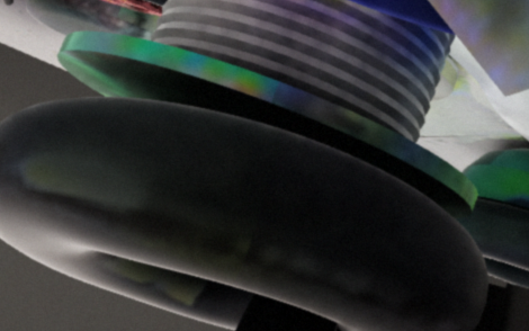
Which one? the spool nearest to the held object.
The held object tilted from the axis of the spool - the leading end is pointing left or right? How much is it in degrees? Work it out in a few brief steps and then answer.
Leading end at (246, 196)
20 mm back along its center line: (212, 307)
If it were straight, that would be at (205, 305)
The difference has a component of 7.5 px right
At about 5.9 px/mm, that's 7.5 / 5.9 = 1.3 mm
Its tail end leans asin(1.3 / 20) = 4° that way, so its leading end points left
Answer: Left, 4°
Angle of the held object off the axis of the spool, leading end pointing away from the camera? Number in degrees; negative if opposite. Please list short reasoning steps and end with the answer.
If it were straight, the held object would be seen about 86° from end-on
It's seen about 77° from end-on
Its tail end leans 86 - 77 = 9° towards the camera, so its leading end points away from the camera
Answer: 9
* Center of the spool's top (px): (265, 143)
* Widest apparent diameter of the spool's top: 440 px
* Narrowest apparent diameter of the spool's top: 63 px
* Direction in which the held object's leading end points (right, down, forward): [0.26, -0.93, 0.25]
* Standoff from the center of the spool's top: 9.5 mm
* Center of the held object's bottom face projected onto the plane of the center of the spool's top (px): (265, 145)
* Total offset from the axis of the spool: 2.9 mm
